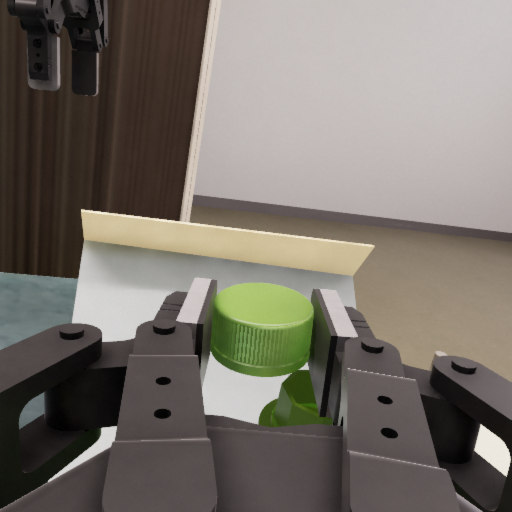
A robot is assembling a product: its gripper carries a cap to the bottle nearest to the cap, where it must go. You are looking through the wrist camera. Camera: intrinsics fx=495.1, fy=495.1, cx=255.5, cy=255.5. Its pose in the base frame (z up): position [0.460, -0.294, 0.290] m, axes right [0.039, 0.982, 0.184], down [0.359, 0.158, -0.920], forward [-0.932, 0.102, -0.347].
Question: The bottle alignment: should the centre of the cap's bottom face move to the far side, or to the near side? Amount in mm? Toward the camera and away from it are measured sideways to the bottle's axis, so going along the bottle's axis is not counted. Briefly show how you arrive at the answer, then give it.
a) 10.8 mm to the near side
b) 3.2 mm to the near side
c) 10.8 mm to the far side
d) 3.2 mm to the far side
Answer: Bottom at (259, 348), bottle at (323, 392)
Gap along the axis ≈ 7.0 mm
Pushed straight on, it lands at (255, 367)
Its miss has a component of 6.0 px to the far side
Scale that way ≈ 1.85 px/mm
Offset = 6.0 / 1.85 = 3.2 mm
Answer: b
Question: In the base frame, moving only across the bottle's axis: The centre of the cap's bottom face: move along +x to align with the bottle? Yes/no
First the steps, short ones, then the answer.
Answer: Move right ≈ 21.5 mm, along [0.24, 0.97, 0.00]
Move to the far side ≈ -3.2 mm, along [-0.97, 0.24, 0.00]
x: 21.5 × 0.24 + -3.2 × -0.97 = 8.3 mm
Answer: Yes
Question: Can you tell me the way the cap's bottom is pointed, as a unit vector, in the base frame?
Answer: [0.01, 0.10, -0.99]
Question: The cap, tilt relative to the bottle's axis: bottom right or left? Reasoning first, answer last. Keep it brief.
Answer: Bottom at (259, 348)
10 mm back along its center line: (262, 319)
If it were straight, that would be at (265, 319)
The difference has a component of 3.3 px left
At about 3.36 px/mm, that's 3.3 / 3.36 = 1.0 mm
Its back end leans asin(1.0 / 10) = 6° that way, so its bottom points right
Answer: Right
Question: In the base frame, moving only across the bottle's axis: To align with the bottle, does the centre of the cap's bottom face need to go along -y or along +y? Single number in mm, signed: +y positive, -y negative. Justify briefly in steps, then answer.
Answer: Move right ≈ 21.5 mm, along [0.24, 0.97, 0.00]
Move to the far side ≈ -3.2 mm, along [-0.97, 0.24, 0.00]
y: 21.5 × 0.97 + -3.2 × 0.24 = 20.1 mm
Answer: 20.1
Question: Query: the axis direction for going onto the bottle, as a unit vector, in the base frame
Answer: [0.00, 0.00, -1.00]
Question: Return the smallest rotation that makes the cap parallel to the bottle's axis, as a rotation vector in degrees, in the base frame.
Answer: [-6, 0, 0]
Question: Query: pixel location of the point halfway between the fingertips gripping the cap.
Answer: (262, 321)
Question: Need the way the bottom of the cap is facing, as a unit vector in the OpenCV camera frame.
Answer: [-0.08, 0.93, 0.35]
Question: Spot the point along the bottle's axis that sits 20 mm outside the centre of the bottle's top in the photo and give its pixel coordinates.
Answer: (339, 334)
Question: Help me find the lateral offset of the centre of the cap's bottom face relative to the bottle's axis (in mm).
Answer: 21.7
